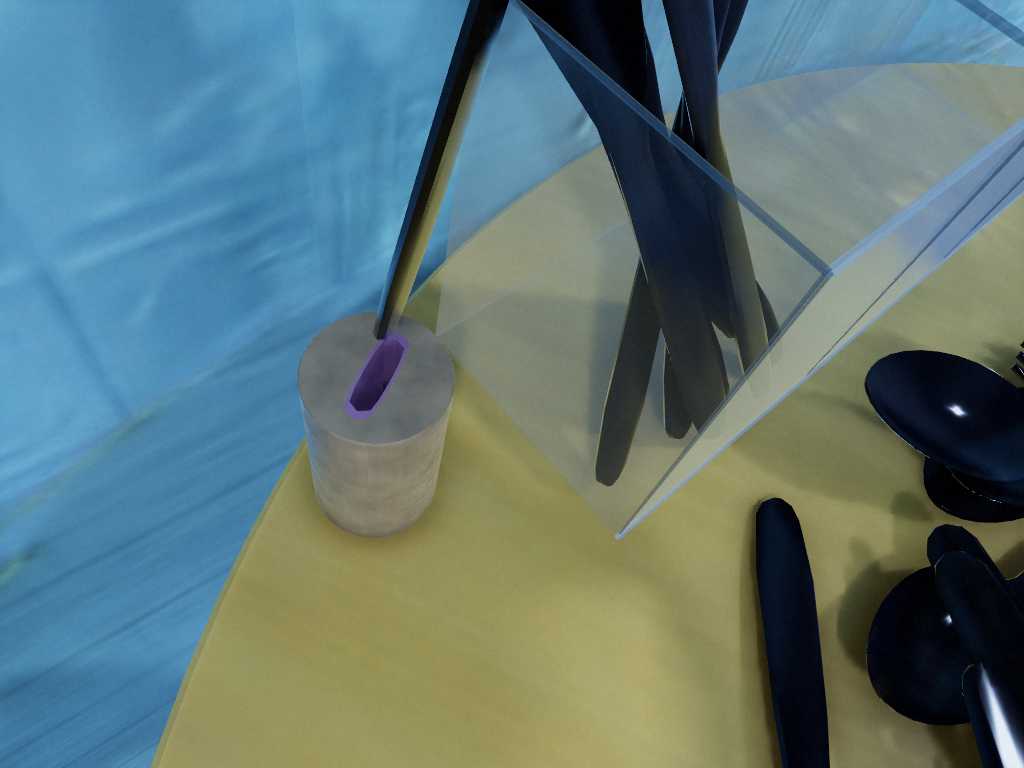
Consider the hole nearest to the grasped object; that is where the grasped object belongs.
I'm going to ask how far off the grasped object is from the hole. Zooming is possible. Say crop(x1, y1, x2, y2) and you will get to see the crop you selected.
crop(180, 110, 580, 510)
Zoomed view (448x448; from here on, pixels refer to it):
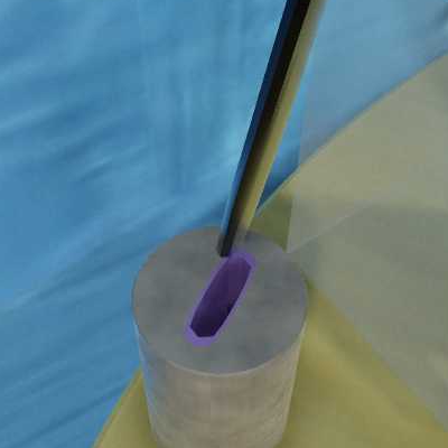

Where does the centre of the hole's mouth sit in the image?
(221, 296)

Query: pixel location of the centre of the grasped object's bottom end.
(231, 244)

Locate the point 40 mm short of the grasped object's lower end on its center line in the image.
(286, 75)

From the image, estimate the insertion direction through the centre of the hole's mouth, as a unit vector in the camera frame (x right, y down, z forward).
[-0.15, 0.49, 0.86]

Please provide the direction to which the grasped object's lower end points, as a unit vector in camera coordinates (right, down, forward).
[-0.30, 0.43, 0.85]

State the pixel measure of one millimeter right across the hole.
6.4

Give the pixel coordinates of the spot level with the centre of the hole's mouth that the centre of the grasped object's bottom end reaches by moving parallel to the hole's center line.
(230, 270)

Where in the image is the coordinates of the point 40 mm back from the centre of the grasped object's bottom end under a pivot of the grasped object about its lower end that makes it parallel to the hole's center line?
(237, 54)

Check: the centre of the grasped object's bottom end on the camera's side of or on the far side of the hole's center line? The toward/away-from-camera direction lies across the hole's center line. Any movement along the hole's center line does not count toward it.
Far side

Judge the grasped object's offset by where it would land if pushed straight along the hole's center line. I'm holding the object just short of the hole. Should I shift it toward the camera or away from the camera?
I should shift it toward the camera.

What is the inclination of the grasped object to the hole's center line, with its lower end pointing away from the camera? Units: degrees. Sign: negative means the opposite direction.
3

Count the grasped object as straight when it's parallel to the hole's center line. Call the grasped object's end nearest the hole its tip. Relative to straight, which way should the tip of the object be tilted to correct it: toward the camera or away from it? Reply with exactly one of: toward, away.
toward

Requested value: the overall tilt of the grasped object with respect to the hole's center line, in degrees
9 degrees

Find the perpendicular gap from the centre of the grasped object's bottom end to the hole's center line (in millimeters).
5 mm
